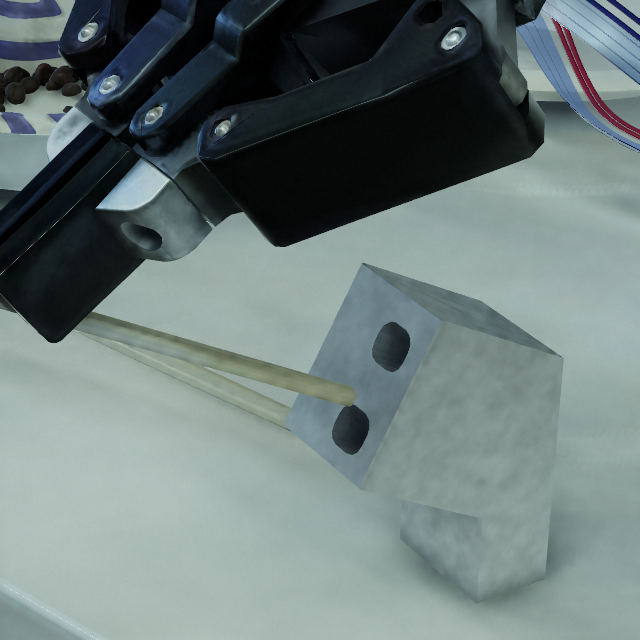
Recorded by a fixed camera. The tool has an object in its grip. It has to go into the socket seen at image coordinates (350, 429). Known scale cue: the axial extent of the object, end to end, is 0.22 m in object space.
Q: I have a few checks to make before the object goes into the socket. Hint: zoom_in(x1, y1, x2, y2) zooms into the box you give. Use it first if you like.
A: zoom_in(240, 280, 460, 500)
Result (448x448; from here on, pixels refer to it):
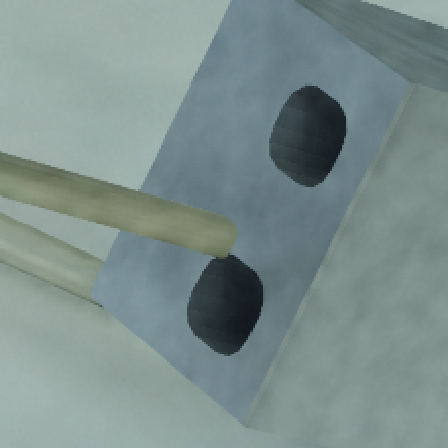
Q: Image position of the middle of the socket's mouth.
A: (225,305)
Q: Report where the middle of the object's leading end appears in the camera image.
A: (221,236)
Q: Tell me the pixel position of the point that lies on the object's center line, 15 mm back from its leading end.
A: (118,206)
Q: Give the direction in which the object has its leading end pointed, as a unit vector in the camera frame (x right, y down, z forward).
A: [0.73, 0.23, 0.64]
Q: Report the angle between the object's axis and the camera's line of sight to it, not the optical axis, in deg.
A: 49
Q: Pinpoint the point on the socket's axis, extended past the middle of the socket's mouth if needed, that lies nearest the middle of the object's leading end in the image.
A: (182,294)
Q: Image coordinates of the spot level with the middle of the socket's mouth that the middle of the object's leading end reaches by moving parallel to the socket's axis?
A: (263,247)
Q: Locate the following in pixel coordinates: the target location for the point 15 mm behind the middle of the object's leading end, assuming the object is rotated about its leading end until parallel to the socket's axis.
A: (119,208)
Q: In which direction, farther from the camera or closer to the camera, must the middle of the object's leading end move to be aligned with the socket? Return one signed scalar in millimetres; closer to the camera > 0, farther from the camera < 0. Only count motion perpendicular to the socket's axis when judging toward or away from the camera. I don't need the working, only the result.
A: -3.6
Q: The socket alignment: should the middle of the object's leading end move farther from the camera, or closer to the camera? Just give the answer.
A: Farther
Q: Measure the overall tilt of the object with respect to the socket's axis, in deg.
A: 1
